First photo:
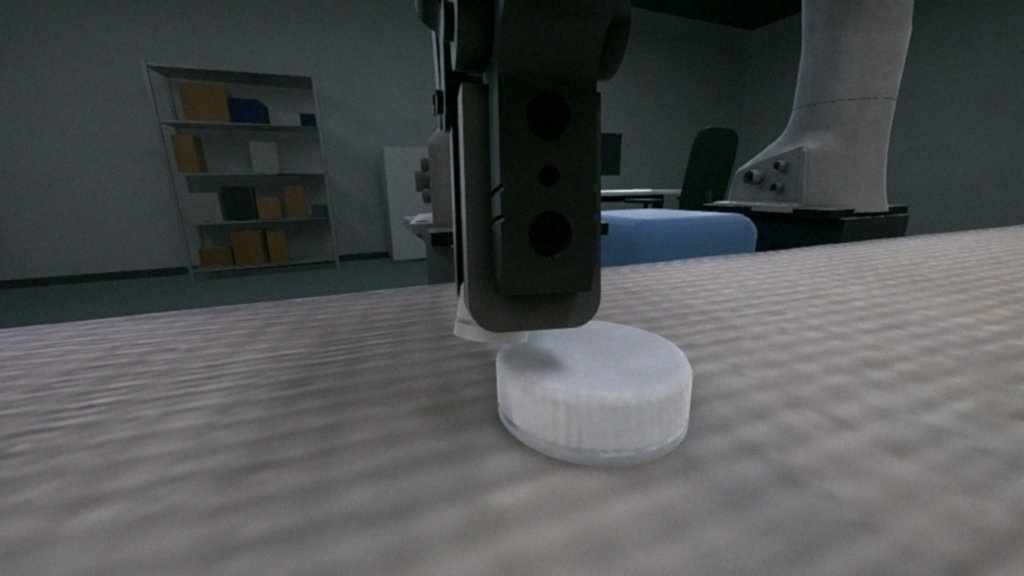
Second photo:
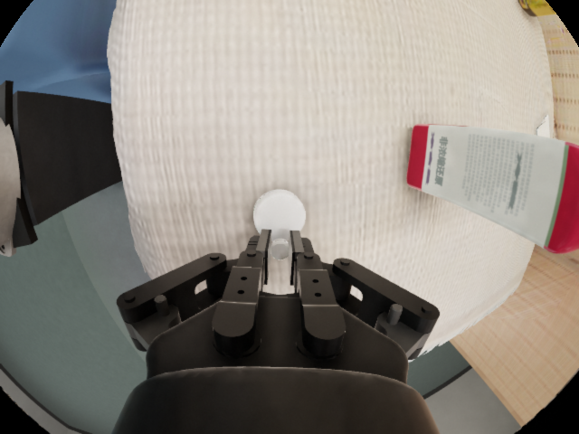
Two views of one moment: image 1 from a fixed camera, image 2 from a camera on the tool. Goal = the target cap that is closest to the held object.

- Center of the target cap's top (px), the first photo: (590, 348)
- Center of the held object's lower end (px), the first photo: (490, 336)
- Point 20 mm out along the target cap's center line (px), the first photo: (594, 250)
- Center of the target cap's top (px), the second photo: (280, 219)
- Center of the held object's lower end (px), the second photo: (280, 247)
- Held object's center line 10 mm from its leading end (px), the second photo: (279, 251)
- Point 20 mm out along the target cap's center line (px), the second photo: (285, 229)
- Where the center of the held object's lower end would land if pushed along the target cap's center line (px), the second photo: (279, 244)
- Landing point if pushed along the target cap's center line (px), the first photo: (491, 359)
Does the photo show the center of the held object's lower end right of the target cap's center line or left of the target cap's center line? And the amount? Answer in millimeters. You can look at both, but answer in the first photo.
Left, 20 mm
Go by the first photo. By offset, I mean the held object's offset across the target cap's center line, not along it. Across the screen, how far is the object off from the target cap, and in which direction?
20 mm to the left
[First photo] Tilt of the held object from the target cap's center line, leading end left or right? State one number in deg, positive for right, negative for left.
-6.1
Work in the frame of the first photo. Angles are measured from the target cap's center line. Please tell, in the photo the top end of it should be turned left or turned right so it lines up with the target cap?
left
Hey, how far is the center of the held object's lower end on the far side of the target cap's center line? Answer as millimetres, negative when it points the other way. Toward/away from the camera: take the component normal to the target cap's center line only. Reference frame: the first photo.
-6
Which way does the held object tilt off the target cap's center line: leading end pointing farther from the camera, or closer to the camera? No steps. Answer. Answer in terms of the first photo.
Closer
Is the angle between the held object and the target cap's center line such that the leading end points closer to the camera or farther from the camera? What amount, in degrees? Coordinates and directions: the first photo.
Closer, 12.9°
